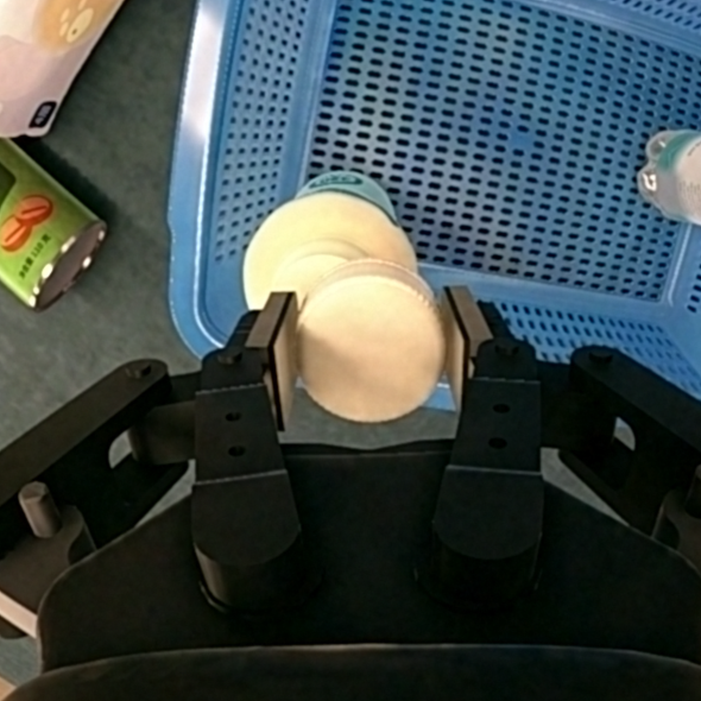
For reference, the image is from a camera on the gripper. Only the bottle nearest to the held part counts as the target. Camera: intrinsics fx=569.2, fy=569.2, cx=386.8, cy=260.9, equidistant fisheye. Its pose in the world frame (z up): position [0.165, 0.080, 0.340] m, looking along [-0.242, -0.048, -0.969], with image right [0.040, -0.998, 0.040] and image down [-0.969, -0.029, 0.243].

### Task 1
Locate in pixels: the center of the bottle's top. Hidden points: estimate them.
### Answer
(324, 308)
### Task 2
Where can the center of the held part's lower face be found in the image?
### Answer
(370, 327)
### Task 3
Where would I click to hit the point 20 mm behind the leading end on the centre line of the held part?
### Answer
(370, 353)
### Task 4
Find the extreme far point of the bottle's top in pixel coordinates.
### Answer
(320, 359)
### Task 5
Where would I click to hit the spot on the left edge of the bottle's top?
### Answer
(269, 303)
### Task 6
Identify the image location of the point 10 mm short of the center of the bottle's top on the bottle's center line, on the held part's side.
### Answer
(322, 319)
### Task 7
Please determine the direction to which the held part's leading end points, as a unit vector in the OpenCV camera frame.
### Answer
[-0.03, -0.20, 0.98]
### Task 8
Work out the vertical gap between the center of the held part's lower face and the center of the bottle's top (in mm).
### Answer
20.5 mm
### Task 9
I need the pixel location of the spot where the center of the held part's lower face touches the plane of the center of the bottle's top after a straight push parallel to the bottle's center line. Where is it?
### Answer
(369, 304)
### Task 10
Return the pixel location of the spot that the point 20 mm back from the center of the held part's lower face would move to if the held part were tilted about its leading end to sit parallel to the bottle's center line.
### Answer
(371, 356)
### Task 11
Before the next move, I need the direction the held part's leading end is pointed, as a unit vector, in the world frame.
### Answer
[-0.04, -0.01, -1.00]
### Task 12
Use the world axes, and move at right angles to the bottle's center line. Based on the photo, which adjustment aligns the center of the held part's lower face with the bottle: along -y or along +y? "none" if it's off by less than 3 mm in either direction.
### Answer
+y
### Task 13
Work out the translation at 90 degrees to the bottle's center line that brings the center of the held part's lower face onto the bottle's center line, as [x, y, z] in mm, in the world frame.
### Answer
[-1.9, 14.1, 0.0]
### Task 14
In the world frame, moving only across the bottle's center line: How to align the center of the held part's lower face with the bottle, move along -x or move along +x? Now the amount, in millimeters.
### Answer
-x, 1.9 mm
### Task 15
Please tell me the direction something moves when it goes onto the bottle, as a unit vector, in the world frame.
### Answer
[0.00, 0.00, -1.00]
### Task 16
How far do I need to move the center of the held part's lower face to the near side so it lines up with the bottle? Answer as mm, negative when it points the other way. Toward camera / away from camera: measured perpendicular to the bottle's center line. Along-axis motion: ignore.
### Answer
-2.8
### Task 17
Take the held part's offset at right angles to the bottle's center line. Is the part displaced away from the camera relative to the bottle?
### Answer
No
